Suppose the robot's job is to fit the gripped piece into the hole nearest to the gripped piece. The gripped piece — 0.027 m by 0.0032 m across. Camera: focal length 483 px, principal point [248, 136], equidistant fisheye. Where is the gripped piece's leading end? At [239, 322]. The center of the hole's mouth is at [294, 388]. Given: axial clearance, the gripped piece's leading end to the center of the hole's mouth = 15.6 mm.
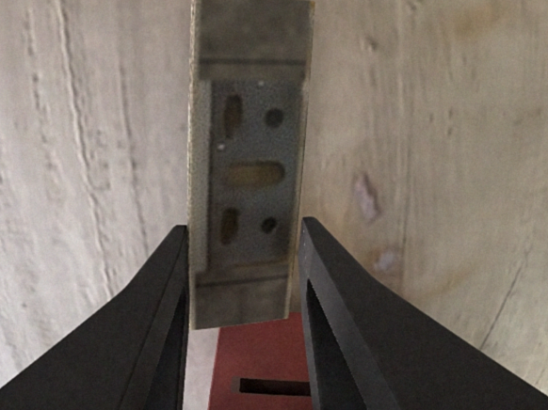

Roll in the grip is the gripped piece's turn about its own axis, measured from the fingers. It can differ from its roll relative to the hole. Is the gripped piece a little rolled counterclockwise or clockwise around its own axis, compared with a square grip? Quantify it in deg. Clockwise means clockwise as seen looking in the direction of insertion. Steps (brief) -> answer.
Across its leading end, its midline runs from [188, 327] to [286, 315]
Square in the fingers, that would run from [188, 320] to [289, 322]
So it's rolled about 15° counterclockwise
Final answer: 15° counterclockwise
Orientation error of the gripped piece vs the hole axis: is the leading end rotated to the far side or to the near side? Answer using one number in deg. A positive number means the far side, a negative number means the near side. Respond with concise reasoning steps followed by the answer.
Leading end at [239, 322]
50 mm back along its center line: [248, 140]
If it were straight, that would be at [253, 142]
The difference has a component of 1.0 px to the far side
At about 1.32 px/mm, that's 1.0 / 1.32 = 0.8 mm
Its back end leans asin(0.8 / 50) = 1° that way, so its leading end points to the near side
Final answer: -1
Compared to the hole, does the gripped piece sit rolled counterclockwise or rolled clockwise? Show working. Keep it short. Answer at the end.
Across its leading end, its midline runs from [188, 327] to [286, 315]
Matched to the hole, that would run from [188, 318] to [289, 324]
So it's rolled about 18° counterclockwise
Final answer: Counterclockwise
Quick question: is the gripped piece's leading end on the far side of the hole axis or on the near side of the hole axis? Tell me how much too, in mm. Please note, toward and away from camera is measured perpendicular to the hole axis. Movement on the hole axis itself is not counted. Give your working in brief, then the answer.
Leading end at [239, 322], hole at [294, 388]
Gap along the axis ≈ 15.6 mm
Pushed straight in, it lands at [235, 363]
Its miss has a component of 17.5 px to the far side
Scale that way ≈ 2.43 px/mm
Offset = 17.5 / 2.43 = 7.2 mm
Final answer: 7.2 mm to the far side
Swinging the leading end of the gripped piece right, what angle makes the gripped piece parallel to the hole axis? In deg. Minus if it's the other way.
-2
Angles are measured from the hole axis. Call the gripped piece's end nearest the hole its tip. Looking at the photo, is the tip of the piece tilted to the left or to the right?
To the right.
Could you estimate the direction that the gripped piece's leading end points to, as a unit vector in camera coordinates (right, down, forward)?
[-0.05, 0.97, 0.26]
